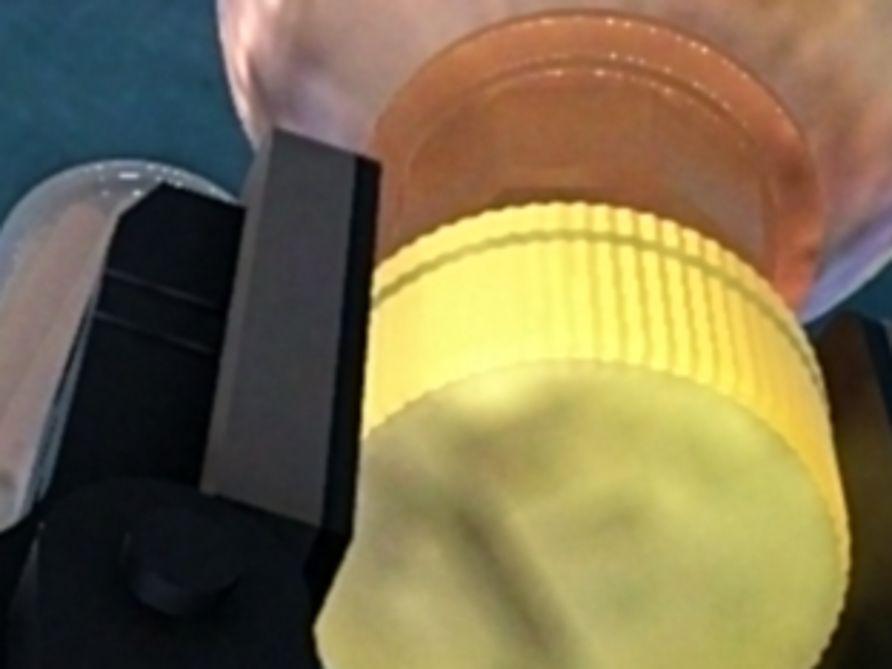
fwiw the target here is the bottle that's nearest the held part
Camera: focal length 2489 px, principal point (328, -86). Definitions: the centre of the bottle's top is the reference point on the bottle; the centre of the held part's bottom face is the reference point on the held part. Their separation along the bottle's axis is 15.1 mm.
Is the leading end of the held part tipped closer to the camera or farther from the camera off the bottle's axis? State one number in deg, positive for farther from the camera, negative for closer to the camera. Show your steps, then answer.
Leading end at (560, 427)
10 mm back along its center line: (569, 538)
If it were straight, that would be at (553, 540)
The difference has a component of 3.4 px closer to the camera
At about 14.59 px/mm, that's 3.4 / 14.59 = 0.2 mm
Its rear end leans asin(0.2 / 10) = 1° that way, so its leading end points farther from the camera
Answer: +1
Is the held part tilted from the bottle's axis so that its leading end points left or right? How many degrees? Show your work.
Leading end at (560, 427)
10 mm back along its center line: (569, 538)
If it were straight, that would be at (553, 540)
The difference has a component of 15.7 px right
At about 18.55 px/mm, that's 15.7 / 18.55 = 0.8 mm
Its rear end leans asin(0.8 / 10) = 5° that way, so its leading end points left
Answer: Left, 5°
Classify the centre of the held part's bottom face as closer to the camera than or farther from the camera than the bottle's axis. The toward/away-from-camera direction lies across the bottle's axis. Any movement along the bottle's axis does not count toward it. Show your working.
Leading end at (560, 427), bottle at (579, 326)
Gap along the axis ≈ 15.1 mm
Pushed straight on, it lands at (568, 279)
Its miss has a component of 45.7 px closer to the camera
Scale that way ≈ 13.1 px/mm
Offset = 45.7 / 13.1 = 3.5 mm
Answer: Closer
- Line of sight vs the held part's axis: 36°
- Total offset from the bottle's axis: 3.6 mm
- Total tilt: 5°
